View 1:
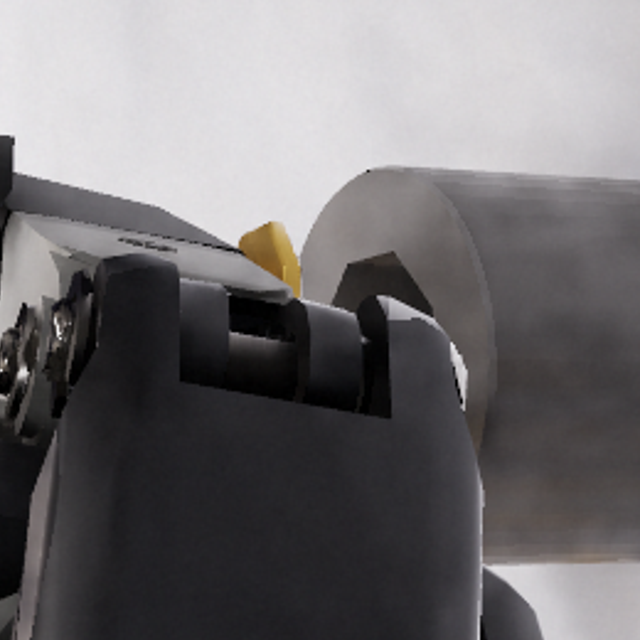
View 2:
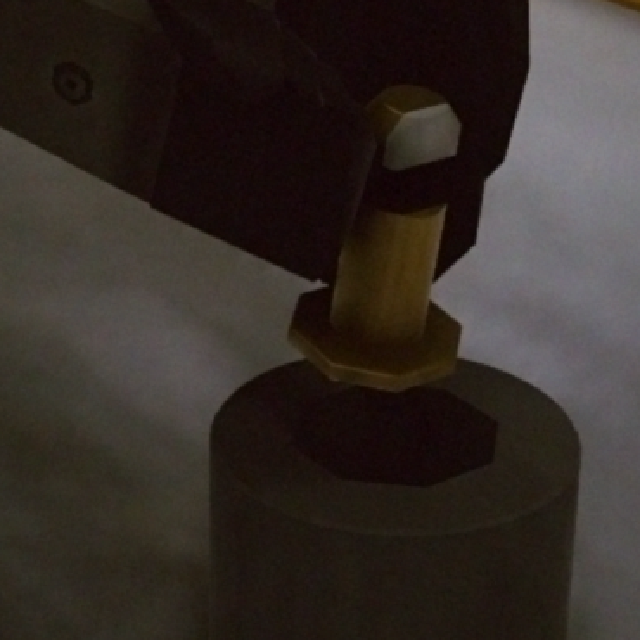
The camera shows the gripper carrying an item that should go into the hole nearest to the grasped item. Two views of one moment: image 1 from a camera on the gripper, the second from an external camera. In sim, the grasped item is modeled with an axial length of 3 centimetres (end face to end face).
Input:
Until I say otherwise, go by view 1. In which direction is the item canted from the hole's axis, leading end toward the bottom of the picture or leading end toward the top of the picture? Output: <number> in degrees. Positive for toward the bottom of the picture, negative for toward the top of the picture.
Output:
5

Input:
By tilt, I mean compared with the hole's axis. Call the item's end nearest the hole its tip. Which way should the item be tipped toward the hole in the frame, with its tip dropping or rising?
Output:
rising
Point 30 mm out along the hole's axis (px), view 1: (108, 359)
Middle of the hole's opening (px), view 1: (375, 364)
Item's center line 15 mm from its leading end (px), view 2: (393, 223)
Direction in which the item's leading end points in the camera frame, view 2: [-0.11, 0.85, 0.52]
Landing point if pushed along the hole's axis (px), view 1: (385, 320)
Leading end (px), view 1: (269, 316)

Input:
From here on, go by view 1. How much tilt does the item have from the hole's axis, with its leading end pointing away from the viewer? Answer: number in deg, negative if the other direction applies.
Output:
-8

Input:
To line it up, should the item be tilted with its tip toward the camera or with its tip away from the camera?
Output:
Tilt it 8° with its tip away from the camera.
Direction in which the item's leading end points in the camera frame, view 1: [0.97, 0.12, 0.21]
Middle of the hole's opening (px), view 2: (395, 432)
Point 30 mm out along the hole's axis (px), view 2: (405, 185)
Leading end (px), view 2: (373, 342)

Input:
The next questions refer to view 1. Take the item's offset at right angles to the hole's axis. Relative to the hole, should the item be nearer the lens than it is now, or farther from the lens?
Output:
Farther

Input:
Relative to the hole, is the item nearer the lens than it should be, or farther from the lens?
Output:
Nearer
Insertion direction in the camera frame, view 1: [0.94, 0.05, 0.34]
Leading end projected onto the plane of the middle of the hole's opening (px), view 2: (369, 450)

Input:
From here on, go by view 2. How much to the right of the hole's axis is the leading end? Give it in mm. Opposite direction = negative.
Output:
-2.7

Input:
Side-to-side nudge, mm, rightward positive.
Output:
2.7 mm

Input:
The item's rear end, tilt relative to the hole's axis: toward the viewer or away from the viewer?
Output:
Toward

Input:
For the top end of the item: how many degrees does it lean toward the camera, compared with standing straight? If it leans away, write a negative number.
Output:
+6°
